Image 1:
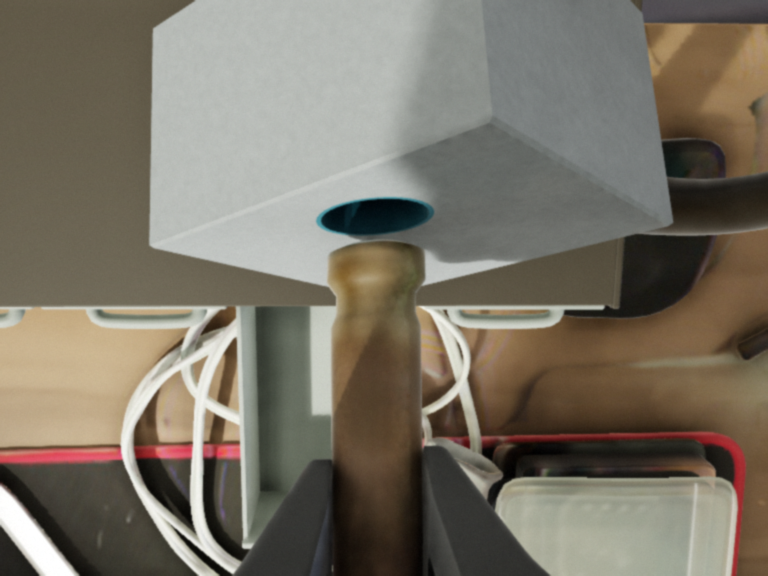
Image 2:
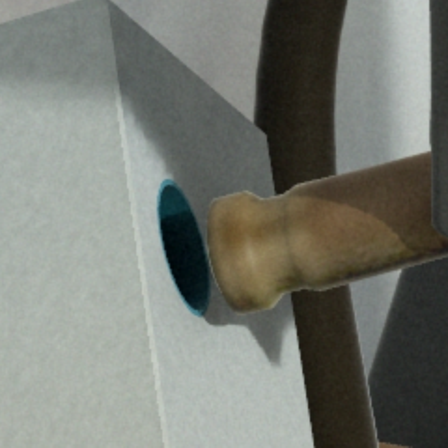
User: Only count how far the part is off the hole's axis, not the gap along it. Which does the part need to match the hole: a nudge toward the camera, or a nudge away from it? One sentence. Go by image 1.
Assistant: It needs a nudge toward the camera.

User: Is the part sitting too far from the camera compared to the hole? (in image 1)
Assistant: Yes

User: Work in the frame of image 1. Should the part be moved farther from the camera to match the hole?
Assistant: No
